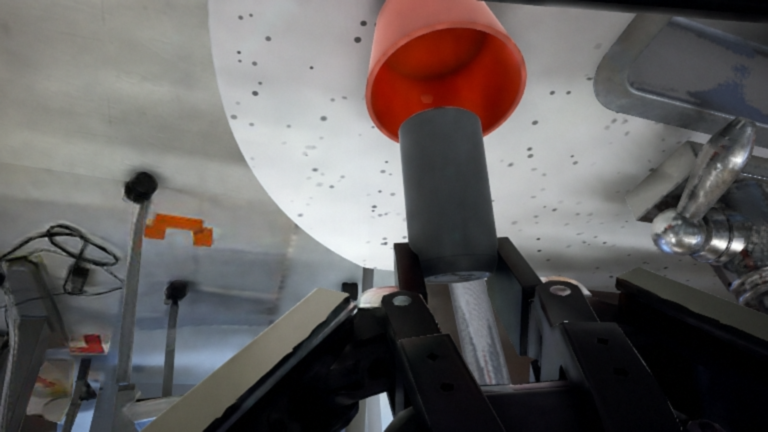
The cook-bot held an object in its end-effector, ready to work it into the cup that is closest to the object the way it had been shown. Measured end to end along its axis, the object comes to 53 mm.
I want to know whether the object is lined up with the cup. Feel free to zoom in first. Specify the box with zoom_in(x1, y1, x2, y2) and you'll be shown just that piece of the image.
zoom_in(230, 0, 610, 380)
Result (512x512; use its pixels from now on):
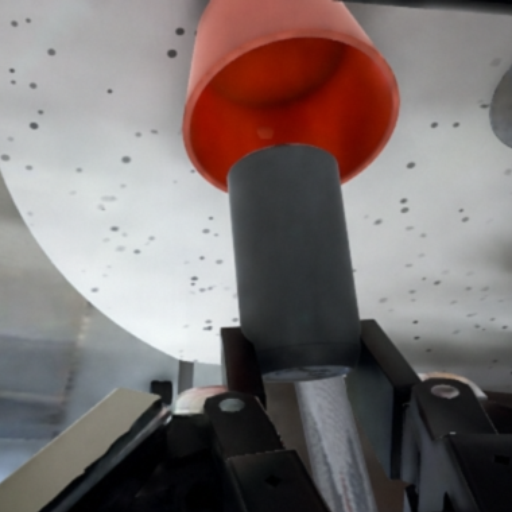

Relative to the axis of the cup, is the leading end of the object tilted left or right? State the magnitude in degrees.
5.1 degrees right

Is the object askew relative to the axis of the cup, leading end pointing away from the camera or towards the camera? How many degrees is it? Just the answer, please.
19.2 degrees towards

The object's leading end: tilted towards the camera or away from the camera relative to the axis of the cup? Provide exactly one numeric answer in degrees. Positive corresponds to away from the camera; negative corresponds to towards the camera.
-19.2

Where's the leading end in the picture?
(281, 166)

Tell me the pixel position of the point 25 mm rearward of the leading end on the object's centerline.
(291, 259)

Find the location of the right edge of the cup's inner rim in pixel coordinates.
(393, 101)

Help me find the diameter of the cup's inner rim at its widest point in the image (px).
207

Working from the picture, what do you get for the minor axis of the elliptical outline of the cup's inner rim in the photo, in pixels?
155

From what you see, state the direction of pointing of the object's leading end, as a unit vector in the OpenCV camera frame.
[-0.07, -0.96, 0.28]

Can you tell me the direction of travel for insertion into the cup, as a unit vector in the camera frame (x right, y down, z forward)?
[-0.08, -0.80, 0.59]

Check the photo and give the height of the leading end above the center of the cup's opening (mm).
13.6

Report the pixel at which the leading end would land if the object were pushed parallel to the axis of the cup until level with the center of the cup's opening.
(273, 130)

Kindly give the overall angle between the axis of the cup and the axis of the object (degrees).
19.9
